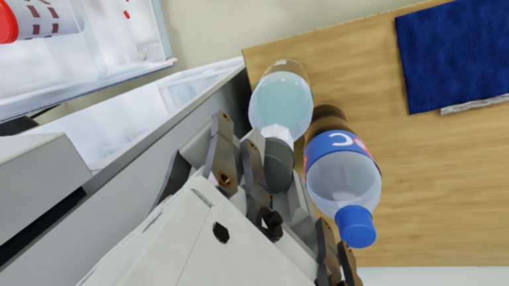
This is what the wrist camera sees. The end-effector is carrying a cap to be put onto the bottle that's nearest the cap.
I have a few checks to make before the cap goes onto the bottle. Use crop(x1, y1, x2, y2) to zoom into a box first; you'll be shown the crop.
crop(220, 110, 320, 210)
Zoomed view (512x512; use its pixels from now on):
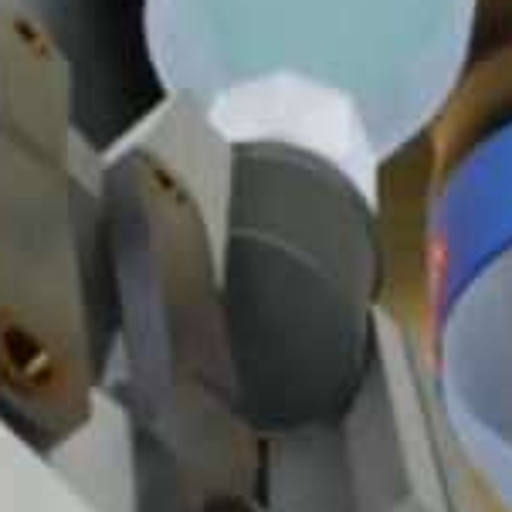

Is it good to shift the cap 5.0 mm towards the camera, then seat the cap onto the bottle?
Not yet. Swing the cap's tail end 4.0° right and 2.9° away from the camera, pivoting on its leading end. Then make that move, and push it straight on.

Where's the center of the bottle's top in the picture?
(274, 216)

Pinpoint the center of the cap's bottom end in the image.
(263, 252)

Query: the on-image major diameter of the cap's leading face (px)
241 px

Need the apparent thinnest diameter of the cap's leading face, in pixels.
209 px

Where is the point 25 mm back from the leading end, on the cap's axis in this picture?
(235, 335)

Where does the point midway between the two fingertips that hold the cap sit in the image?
(250, 264)

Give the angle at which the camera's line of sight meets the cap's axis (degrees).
29.0°

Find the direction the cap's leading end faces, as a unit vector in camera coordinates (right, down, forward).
[0.22, -0.40, 0.89]

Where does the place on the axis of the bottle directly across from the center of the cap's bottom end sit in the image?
(272, 226)

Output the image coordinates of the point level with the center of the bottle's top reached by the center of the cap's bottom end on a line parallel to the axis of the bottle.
(264, 242)
